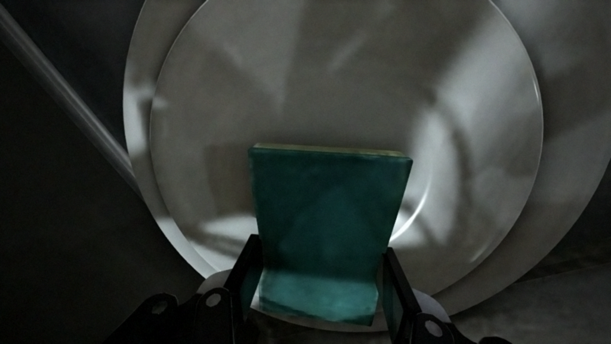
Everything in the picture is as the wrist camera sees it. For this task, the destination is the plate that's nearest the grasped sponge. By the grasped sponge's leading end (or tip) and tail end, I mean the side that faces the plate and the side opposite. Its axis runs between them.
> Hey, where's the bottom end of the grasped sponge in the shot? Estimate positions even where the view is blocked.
(319, 236)
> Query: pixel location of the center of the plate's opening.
(323, 191)
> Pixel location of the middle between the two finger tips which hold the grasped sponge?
(319, 246)
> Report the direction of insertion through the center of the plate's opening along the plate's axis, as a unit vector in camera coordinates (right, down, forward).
[0.12, -0.36, 0.93]
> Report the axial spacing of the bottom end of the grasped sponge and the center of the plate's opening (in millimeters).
3.5
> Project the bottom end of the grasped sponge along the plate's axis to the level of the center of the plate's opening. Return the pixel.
(320, 232)
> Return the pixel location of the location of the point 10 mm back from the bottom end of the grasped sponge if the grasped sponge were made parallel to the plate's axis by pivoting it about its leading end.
(319, 248)
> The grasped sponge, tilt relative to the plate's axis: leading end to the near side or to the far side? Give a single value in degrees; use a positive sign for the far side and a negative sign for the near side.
-1
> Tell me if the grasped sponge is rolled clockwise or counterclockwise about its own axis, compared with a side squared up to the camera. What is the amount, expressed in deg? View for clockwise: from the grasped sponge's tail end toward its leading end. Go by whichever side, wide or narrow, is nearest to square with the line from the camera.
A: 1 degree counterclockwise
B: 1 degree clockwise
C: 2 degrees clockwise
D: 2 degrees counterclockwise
C
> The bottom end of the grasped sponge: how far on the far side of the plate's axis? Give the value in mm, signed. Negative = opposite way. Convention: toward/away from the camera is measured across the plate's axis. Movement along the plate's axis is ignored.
29.2
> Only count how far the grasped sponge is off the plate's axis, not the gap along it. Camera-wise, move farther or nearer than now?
Nearer
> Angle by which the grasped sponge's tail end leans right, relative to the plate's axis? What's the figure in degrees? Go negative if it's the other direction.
1
